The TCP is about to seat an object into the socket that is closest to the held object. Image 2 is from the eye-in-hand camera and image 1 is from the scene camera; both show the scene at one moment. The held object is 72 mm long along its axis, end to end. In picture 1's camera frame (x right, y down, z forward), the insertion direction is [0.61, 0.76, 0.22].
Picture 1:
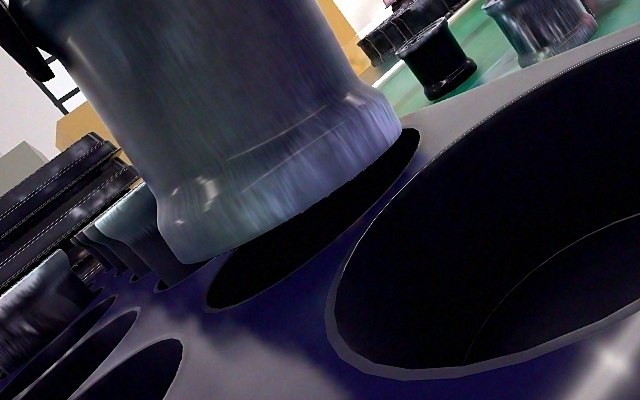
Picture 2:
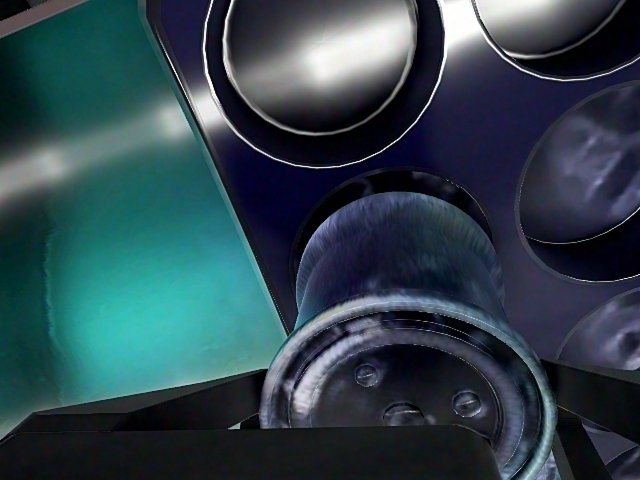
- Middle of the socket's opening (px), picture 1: x=309, y=212
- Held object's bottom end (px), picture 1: x=291, y=192
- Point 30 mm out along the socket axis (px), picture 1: x=239, y=126
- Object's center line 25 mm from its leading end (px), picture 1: x=243, y=114
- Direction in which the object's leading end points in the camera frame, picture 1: [0.51, 0.84, 0.19]
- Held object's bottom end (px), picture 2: x=397, y=282
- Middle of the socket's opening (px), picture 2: x=393, y=265
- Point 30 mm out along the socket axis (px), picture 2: x=408, y=307
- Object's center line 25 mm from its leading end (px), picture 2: x=399, y=321
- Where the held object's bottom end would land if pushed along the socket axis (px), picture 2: x=394, y=273
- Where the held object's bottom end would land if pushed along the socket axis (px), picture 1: x=306, y=211
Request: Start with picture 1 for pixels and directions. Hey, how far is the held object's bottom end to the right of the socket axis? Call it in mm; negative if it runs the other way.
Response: -0.5
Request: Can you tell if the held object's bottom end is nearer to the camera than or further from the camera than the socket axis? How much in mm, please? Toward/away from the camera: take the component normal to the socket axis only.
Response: 3.5 mm further
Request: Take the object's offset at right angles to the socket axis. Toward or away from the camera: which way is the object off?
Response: Away from the camera
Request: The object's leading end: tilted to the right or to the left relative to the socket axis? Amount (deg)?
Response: 7.7 degrees left
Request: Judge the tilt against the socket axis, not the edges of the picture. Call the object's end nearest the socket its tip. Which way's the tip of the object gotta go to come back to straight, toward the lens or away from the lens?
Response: Away
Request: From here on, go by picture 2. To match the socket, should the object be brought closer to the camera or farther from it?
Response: Closer
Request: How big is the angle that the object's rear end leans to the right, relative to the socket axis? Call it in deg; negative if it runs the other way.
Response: -7.8
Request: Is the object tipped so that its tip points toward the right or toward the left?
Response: Its tip points toward the right.
